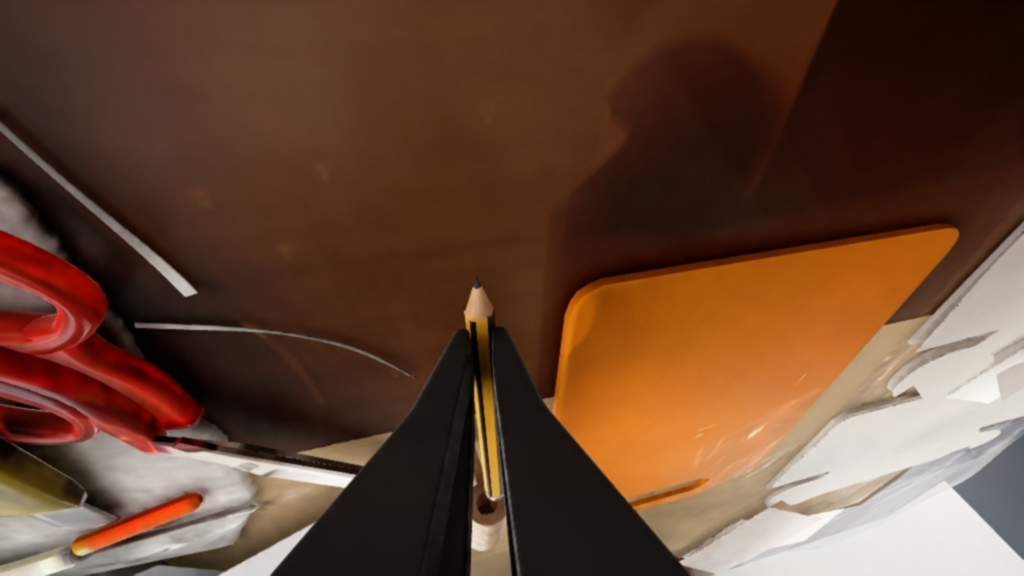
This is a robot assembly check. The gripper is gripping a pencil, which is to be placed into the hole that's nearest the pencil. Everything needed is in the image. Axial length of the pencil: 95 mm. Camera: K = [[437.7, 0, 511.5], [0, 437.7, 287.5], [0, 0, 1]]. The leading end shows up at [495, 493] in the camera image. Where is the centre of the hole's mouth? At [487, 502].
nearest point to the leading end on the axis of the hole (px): [488, 492]
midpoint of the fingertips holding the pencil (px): [482, 343]
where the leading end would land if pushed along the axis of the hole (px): [493, 503]
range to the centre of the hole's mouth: 17.6 cm
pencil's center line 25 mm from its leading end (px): [491, 454]
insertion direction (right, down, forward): [-0.11, 0.75, 0.65]
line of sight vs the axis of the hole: 22.9°
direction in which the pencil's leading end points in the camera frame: [0.02, 0.78, 0.62]
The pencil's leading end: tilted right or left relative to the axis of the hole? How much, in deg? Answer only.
right, 7.8°
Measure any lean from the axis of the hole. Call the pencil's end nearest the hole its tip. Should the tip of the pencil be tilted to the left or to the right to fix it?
The tip should be tilted to the left.
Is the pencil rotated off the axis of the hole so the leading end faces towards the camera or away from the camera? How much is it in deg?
towards, 1.3°
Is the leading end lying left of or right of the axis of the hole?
right
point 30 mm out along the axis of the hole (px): [494, 462]
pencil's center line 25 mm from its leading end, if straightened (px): [502, 457]
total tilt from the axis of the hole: 7.9°
